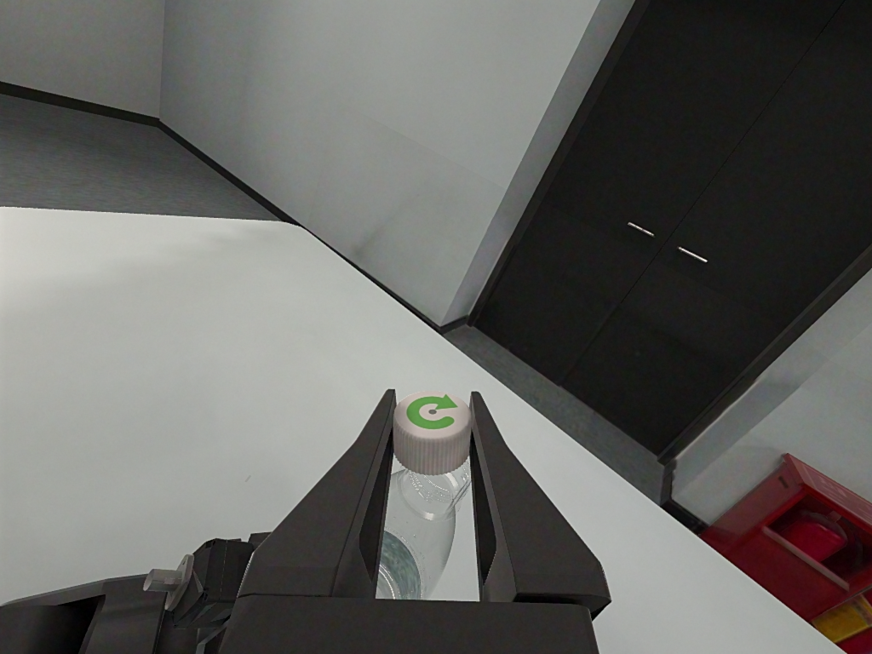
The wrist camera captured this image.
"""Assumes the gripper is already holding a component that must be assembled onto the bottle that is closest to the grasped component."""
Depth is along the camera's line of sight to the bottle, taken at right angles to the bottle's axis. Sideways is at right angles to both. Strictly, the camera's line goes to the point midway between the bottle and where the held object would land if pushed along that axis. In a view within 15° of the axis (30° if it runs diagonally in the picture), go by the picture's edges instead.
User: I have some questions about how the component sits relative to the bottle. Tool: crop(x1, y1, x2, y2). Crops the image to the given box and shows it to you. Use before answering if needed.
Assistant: crop(330, 320, 550, 540)
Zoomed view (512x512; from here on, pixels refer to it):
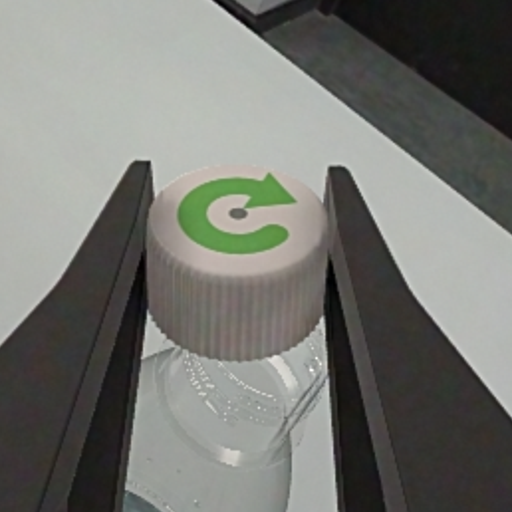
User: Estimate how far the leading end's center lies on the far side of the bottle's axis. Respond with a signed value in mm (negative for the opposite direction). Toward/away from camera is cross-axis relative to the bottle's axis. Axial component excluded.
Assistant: -9
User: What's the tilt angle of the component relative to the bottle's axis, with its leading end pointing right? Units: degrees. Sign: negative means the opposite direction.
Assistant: 21
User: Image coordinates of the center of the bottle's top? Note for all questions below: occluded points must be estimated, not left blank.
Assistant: [265, 335]
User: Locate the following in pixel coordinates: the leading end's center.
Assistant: [235, 291]
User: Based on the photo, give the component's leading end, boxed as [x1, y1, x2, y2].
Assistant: [145, 233, 325, 362]
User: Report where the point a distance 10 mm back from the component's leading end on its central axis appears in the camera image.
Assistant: [237, 246]
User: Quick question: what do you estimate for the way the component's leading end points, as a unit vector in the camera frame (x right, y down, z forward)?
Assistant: [-0.03, 0.91, 0.42]
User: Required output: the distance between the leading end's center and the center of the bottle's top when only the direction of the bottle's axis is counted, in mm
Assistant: 13
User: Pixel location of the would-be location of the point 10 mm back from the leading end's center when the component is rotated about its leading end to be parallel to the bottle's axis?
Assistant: [258, 253]
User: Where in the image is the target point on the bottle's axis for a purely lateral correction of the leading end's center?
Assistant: [294, 289]
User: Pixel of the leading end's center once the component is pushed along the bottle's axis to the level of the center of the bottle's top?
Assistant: [207, 339]
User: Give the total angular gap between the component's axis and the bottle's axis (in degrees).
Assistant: 22
